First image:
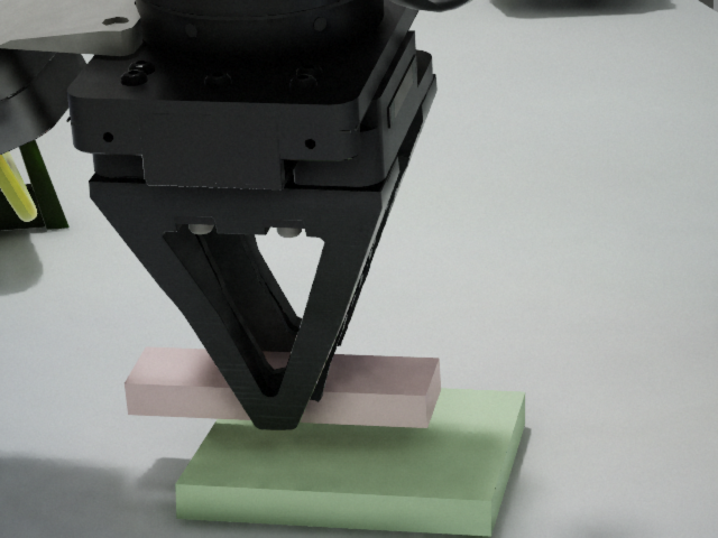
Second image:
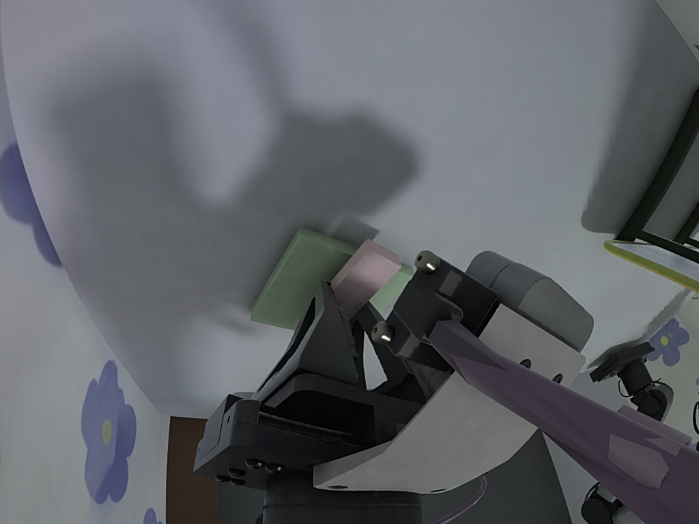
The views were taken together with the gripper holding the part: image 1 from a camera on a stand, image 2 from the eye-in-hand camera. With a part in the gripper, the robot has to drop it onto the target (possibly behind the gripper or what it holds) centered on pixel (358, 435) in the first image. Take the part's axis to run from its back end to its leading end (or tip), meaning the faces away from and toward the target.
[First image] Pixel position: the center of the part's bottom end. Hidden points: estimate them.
[284, 402]

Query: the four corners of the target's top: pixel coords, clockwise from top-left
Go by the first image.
[241, 378], [527, 391], [492, 501], [173, 484]

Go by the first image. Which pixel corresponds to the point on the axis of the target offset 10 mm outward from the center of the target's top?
[358, 398]

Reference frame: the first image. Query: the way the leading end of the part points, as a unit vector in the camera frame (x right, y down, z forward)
[0.06, 0.90, 0.43]

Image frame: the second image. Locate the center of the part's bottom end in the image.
[341, 293]

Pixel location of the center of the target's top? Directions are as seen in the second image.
[330, 300]

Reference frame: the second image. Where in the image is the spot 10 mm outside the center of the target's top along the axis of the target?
[332, 314]

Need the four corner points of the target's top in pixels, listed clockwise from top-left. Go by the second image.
[300, 237], [416, 277], [350, 341], [249, 321]

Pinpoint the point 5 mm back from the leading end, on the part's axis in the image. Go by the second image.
[341, 300]

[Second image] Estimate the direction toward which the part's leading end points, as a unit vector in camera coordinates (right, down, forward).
[-0.03, -0.64, 0.77]

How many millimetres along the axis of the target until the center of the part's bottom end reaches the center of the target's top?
9.5 mm

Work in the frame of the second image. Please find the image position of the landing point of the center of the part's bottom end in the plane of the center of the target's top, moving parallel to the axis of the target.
[339, 280]

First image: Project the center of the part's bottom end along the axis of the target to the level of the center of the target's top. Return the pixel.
[285, 437]

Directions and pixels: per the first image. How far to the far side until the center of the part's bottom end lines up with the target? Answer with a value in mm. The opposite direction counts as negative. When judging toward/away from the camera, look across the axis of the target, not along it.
0.6

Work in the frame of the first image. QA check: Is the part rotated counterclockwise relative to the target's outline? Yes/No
No

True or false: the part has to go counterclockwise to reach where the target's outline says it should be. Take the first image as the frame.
True.

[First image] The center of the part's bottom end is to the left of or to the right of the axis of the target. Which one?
left

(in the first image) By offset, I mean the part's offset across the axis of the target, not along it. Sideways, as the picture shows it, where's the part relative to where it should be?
Too far left

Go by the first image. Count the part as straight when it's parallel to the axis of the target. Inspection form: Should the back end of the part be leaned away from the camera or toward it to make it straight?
The back end should be leaned 8.8° away from the camera.

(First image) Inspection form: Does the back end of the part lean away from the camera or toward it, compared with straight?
The back end leans 8.8° toward the camera.

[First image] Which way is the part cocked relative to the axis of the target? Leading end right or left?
right

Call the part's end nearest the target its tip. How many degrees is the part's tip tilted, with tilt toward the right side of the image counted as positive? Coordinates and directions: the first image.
3.2°

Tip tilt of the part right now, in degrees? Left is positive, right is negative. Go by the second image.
-6.6°
